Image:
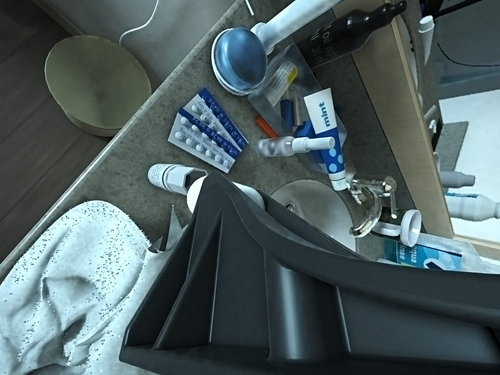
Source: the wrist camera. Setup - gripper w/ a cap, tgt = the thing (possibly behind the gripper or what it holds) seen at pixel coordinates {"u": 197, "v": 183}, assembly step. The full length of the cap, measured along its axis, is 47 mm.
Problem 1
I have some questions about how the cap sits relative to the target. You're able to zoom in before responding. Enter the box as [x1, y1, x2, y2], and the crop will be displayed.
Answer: [160, 140, 260, 240]
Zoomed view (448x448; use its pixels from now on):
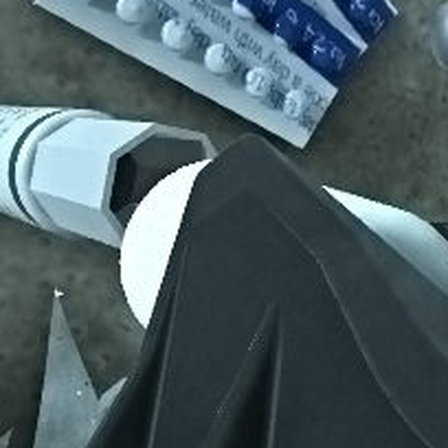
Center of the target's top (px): [168, 192]
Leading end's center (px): [213, 253]
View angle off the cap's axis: 26 degrees
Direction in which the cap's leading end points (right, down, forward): [-0.56, -0.18, 0.81]
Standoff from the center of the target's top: 26.3 mm
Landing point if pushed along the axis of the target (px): [148, 233]
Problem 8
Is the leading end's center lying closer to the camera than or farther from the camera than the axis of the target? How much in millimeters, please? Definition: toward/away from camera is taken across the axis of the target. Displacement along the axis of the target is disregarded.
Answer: Closer, 1.6 mm
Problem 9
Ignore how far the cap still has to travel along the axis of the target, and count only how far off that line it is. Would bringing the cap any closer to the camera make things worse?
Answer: Yes
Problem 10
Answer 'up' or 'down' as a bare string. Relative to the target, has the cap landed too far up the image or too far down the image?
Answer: down
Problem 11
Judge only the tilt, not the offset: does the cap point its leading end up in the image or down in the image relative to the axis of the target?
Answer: Up
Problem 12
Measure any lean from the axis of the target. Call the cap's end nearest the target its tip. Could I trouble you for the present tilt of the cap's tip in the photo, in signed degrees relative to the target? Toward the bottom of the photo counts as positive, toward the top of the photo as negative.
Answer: -5°
